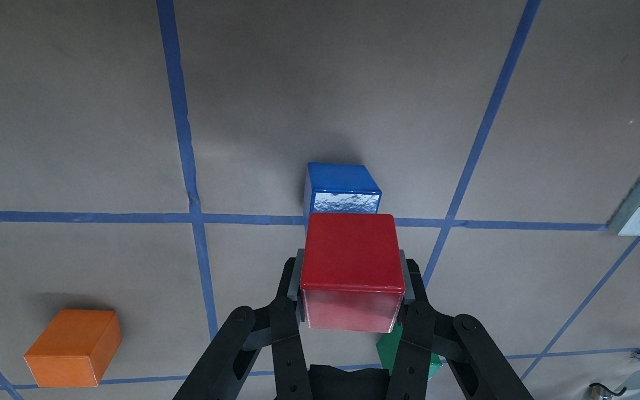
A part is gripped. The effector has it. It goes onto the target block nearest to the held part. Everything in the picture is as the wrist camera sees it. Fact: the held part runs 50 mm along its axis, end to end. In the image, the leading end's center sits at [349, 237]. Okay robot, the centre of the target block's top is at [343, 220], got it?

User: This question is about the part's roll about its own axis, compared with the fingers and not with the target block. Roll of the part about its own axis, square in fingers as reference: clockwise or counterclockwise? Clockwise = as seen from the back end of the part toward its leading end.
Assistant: clockwise

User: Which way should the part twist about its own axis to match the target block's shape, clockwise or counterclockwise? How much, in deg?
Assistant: clockwise, 9°

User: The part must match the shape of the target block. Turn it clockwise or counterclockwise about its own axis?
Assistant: clockwise

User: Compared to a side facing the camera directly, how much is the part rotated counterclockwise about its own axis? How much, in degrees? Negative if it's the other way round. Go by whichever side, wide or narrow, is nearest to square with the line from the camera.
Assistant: -2

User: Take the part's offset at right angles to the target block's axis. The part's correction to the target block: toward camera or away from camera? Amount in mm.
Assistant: Away from camera, 1.9 mm.

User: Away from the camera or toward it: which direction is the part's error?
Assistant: Toward the camera.

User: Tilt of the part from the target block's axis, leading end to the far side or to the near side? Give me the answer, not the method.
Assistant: near side

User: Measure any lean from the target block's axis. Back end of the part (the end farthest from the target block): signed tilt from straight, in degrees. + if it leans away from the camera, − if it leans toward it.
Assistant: 10°

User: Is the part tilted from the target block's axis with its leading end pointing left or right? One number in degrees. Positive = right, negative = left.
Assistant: 14

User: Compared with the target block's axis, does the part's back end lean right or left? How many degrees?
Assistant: left, 14°
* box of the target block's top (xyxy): [306, 189, 383, 247]
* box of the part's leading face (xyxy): [309, 210, 393, 260]
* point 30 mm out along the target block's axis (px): [352, 247]
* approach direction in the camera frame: [-0.11, -0.50, 0.86]
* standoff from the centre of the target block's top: 22.3 mm
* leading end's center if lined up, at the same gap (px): [349, 240]
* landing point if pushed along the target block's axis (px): [343, 218]
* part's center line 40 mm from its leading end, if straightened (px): [365, 284]
